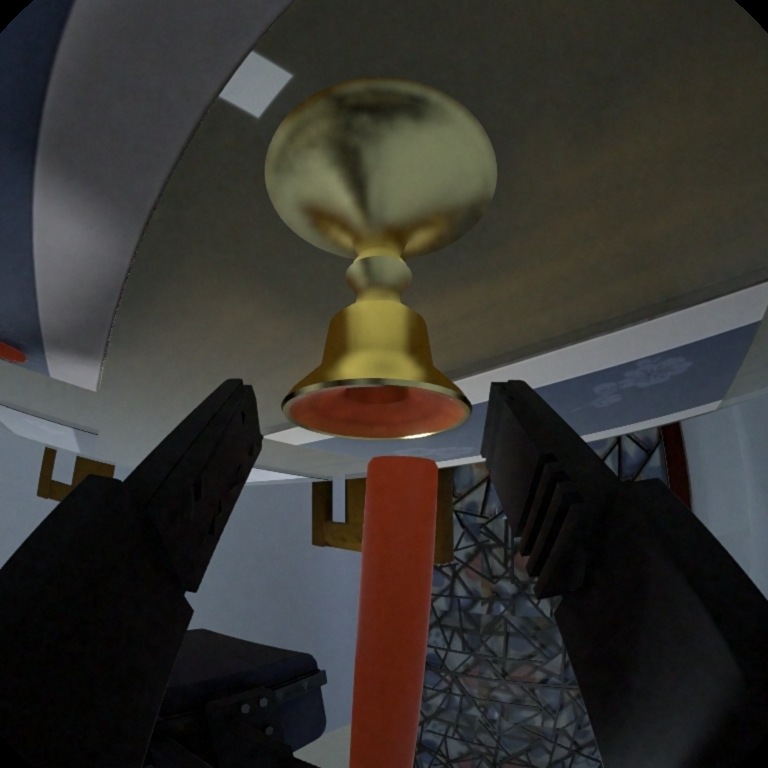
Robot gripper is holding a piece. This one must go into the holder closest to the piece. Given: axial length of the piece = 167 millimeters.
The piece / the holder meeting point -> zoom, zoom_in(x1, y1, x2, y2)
zoom_in(200, 300, 630, 730)
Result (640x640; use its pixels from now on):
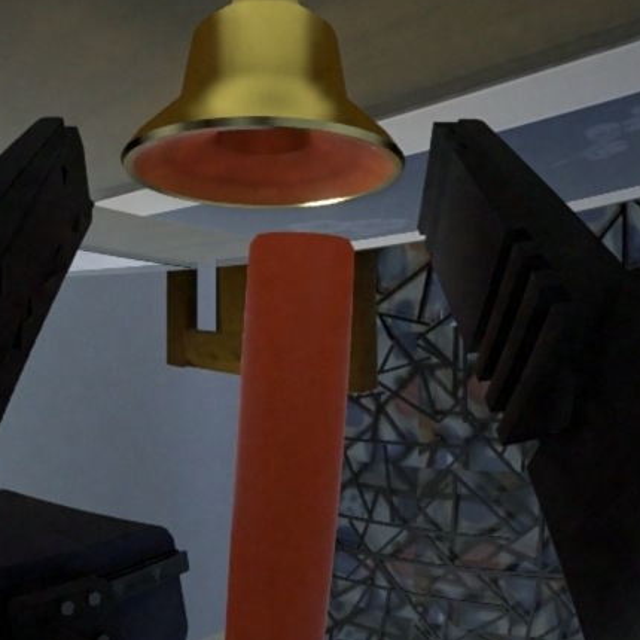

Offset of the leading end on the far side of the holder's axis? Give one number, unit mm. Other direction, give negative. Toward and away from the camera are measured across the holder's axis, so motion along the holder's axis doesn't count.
-5.2

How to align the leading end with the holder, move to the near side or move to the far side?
Far side

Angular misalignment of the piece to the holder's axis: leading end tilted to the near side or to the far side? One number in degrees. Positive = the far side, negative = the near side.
-1.8

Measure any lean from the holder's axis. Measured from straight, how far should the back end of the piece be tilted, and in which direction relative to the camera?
1.8°, toward the camera

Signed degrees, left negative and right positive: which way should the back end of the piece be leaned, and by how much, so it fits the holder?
+3.3°

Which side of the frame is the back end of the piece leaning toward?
Left

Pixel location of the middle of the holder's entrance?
(262, 177)

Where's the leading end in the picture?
(302, 239)

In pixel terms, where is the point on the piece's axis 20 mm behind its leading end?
(291, 419)

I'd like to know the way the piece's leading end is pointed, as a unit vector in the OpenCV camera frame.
[0.06, -0.94, 0.34]

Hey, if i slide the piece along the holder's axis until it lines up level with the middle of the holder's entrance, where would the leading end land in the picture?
(301, 164)
